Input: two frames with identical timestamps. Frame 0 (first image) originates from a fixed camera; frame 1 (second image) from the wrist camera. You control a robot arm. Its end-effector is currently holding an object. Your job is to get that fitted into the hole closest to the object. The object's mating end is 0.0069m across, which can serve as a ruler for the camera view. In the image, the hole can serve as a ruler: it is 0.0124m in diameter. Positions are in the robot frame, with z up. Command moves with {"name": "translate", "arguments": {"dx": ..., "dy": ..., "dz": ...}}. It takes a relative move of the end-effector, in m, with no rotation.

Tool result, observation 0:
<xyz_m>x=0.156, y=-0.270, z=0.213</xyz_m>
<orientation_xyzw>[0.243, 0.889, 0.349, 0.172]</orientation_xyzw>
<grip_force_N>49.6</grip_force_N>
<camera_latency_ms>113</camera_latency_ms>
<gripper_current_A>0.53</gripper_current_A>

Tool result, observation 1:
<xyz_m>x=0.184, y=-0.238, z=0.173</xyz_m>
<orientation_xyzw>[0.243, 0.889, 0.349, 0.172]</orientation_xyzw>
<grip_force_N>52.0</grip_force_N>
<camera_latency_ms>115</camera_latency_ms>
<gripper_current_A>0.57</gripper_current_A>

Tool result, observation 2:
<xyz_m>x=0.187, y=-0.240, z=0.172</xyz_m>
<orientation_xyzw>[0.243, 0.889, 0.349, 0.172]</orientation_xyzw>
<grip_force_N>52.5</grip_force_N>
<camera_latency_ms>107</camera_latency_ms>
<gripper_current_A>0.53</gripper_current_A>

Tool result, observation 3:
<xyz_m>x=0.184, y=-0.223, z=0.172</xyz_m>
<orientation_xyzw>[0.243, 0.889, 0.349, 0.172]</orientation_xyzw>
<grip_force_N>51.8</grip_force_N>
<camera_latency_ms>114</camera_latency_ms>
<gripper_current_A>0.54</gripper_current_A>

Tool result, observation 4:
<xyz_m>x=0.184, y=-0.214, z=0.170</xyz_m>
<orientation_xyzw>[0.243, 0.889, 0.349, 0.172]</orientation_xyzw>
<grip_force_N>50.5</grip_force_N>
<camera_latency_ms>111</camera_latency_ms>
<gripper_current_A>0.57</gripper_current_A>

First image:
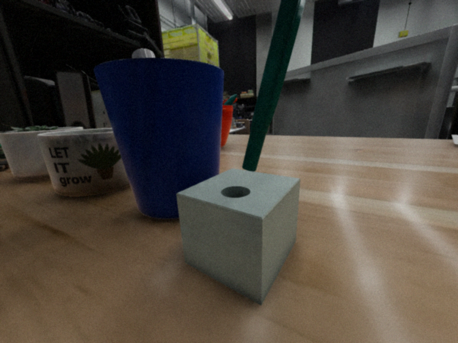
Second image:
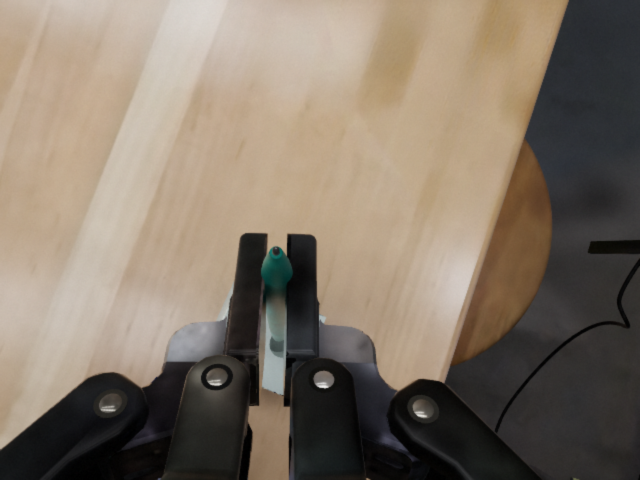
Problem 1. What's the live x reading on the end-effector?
0.184 m
